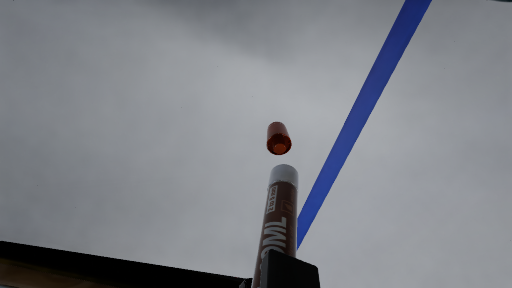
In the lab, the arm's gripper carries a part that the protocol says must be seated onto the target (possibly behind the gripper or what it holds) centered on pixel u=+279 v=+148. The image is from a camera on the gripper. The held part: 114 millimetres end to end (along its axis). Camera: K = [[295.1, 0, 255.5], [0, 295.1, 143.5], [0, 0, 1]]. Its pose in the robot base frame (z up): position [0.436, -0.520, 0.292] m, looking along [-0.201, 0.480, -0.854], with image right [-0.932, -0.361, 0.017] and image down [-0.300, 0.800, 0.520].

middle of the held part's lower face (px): [284, 175]
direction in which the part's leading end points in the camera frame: [0.14, -0.49, 0.86]
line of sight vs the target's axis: 32.7 deg
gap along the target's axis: 3.1 cm
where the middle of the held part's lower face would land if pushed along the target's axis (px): [279, 148]
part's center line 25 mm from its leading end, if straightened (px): [288, 204]
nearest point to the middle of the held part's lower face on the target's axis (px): [284, 176]
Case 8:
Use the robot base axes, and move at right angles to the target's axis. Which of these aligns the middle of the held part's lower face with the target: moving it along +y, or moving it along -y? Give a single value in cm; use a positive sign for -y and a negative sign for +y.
0.0
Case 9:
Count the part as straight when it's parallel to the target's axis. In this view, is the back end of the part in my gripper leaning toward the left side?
Yes
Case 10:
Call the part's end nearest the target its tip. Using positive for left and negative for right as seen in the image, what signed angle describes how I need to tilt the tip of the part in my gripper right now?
8.4°
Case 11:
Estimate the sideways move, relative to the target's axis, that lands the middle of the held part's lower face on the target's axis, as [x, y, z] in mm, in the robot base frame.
[0.0, 0.1, 0.0]
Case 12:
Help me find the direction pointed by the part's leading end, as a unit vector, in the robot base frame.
[-0.16, -0.02, -0.99]
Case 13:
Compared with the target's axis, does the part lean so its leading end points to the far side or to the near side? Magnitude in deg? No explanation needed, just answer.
3.5 deg to the far side
